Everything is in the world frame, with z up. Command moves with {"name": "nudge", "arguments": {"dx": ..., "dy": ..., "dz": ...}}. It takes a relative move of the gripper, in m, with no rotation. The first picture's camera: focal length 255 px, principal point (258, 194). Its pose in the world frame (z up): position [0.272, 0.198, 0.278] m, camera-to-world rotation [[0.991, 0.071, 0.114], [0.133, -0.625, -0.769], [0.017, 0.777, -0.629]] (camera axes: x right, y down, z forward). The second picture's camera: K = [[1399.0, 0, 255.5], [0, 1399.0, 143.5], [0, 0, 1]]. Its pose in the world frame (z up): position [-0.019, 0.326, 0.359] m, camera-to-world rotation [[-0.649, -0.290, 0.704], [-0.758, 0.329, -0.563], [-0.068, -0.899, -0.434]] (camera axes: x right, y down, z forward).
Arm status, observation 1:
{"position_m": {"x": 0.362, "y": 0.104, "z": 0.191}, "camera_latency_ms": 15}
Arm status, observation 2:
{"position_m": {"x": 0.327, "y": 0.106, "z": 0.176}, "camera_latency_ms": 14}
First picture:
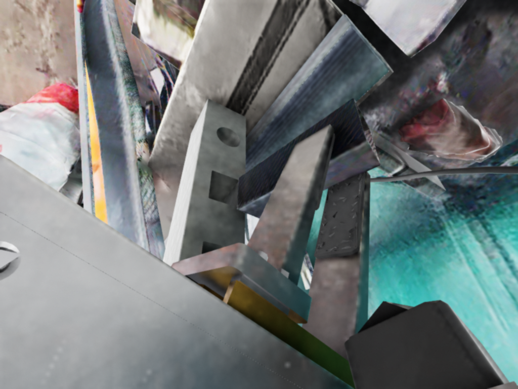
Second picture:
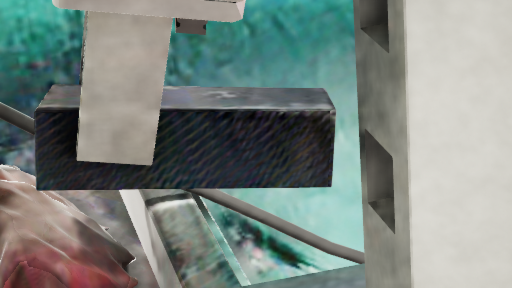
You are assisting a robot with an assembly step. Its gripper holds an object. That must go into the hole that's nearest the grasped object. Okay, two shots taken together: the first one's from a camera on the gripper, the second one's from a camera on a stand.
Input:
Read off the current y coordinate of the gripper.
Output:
0.106
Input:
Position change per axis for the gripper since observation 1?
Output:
{"x": -0.035, "y": 0.002, "z": -0.015}
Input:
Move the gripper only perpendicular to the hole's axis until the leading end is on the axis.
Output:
{"name": "nudge", "arguments": {"dx": -0.013, "dy": 0.006, "dz": -0.011}}
